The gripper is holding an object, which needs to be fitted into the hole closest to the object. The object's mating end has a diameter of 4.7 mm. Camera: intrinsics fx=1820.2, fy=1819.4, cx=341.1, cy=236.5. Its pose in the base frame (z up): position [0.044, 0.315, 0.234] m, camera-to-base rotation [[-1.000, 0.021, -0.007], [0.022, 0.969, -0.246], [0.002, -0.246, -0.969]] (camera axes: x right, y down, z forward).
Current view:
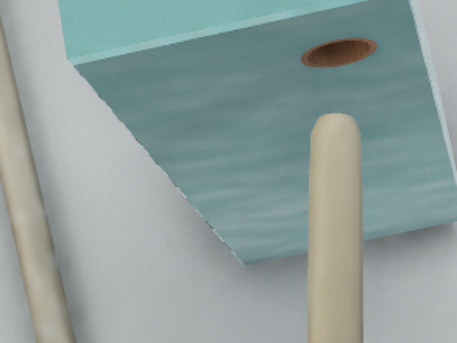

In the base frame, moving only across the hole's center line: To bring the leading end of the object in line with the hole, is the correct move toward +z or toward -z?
-z
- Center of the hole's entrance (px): [339, 52]
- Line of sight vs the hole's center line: 70.3°
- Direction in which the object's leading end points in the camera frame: [0.00, -0.95, 0.32]
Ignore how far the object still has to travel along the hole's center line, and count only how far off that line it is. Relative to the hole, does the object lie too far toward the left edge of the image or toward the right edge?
It lies too far toward the left edge.
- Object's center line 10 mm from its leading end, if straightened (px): [356, 226]
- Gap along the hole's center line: 7.3 mm
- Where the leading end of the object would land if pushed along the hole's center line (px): [321, 45]
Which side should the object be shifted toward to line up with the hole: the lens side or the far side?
the far side
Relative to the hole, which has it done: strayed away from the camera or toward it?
toward
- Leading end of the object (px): [335, 120]
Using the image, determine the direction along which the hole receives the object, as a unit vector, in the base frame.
[0.16, -0.99, 0.00]
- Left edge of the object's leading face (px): [311, 120]
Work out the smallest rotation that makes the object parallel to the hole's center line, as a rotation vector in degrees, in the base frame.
[-4, -1, 11]
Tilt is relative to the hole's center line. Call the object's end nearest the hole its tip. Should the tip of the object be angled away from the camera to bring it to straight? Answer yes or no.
no
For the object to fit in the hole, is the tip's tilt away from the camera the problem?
Yes
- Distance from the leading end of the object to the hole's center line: 3.3 mm
